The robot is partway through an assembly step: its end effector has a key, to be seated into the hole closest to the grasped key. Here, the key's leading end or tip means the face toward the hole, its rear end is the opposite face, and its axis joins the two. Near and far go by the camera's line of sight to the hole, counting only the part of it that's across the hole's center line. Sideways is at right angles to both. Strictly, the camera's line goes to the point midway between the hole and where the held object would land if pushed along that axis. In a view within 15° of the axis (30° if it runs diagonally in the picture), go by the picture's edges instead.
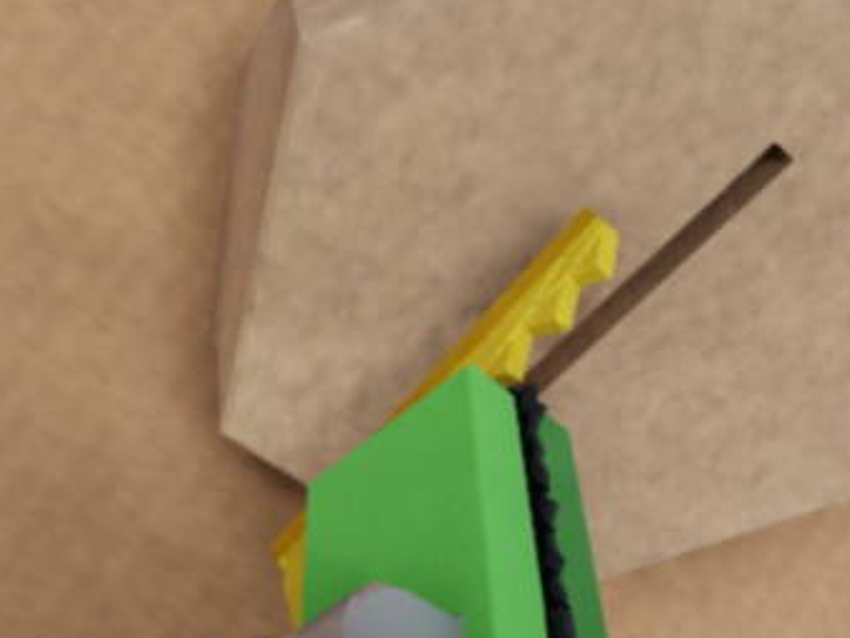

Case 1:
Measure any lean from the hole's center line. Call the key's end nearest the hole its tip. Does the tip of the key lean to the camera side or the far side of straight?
It leans to the far side, by 4°.

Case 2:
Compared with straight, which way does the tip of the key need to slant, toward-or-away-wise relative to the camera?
Toward the camera

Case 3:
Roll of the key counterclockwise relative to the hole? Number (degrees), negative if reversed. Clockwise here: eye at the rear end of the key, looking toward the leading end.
-1

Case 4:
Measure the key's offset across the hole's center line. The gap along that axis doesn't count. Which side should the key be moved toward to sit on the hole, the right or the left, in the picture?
right

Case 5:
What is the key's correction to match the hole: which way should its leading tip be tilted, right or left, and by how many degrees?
Right, 8 degrees

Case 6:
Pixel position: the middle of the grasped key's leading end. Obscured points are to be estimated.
x=432, y=386

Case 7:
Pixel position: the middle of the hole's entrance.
x=620, y=303

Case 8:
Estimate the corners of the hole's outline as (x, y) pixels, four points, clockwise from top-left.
x=460, y=434, x=775, y=141, x=794, y=160, x=480, y=448

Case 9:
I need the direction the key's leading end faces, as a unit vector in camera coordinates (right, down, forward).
[-0.25, -0.39, 0.88]

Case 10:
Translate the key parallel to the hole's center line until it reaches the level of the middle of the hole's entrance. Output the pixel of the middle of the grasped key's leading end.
x=415, y=323
